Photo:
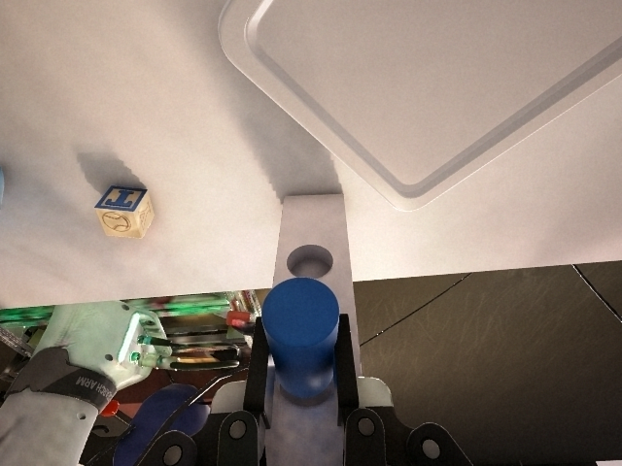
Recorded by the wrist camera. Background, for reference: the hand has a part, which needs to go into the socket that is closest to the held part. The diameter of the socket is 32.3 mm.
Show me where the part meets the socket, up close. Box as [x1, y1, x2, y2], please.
[220, 280, 380, 440]
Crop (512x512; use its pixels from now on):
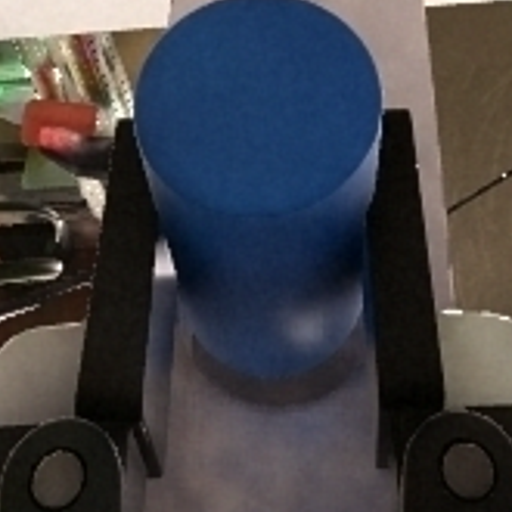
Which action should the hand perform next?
Swing the part's tail end 3.2 deg away from the viewer, pivoting on its leading end. Then push it straight in.
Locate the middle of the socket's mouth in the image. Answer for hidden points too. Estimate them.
(279, 298)
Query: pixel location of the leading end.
(273, 280)
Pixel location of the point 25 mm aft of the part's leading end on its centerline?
(267, 212)
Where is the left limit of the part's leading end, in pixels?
(181, 297)
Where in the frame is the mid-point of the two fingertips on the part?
(266, 151)
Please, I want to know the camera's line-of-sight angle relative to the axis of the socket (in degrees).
22.5
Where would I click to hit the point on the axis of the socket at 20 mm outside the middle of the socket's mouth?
(270, 242)
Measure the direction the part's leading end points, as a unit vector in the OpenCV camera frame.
[0.02, 0.69, 0.72]
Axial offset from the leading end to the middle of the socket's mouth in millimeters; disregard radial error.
6.7 mm
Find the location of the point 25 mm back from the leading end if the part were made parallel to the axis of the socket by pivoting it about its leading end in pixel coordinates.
(260, 203)
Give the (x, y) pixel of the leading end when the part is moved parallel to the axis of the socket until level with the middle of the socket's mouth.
(276, 297)
